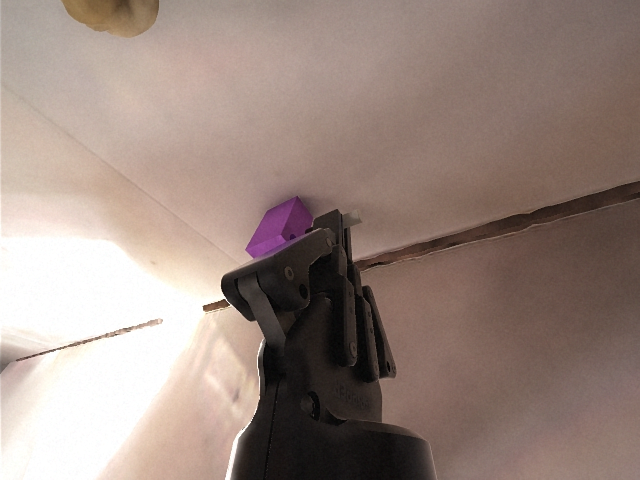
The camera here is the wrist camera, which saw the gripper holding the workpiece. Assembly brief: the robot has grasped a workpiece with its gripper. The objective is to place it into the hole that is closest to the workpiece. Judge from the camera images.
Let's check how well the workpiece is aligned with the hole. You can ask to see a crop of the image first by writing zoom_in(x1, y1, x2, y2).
zoom_in(250, 200, 350, 300)
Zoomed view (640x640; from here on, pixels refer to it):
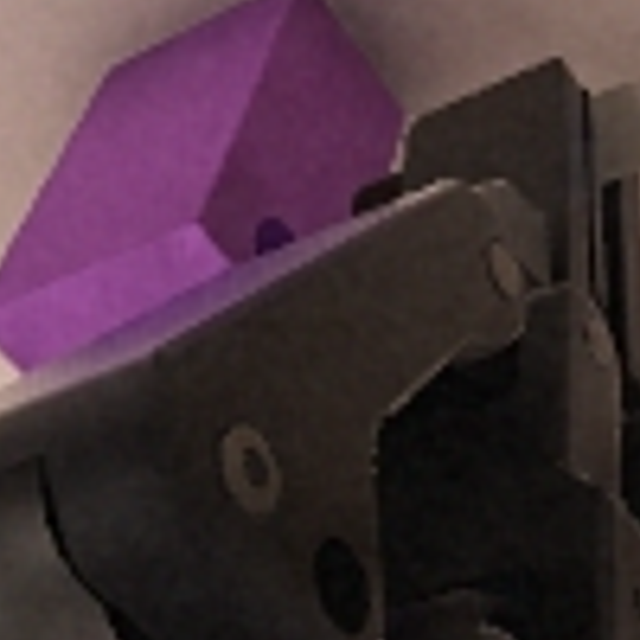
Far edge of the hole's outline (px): (302, 249)
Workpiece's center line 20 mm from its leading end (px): (512, 169)
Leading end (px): (373, 225)

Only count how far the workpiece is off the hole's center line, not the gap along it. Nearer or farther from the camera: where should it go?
farther

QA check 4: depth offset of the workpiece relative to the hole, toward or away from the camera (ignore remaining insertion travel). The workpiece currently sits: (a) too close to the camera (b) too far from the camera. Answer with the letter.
a
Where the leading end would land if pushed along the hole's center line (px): (270, 265)
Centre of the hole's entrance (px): (281, 257)
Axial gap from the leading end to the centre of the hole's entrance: 16.0 mm
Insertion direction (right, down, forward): [-0.84, 0.31, 0.45]
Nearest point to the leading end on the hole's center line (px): (383, 217)
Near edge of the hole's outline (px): (259, 265)
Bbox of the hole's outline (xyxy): [254, 217, 307, 297]
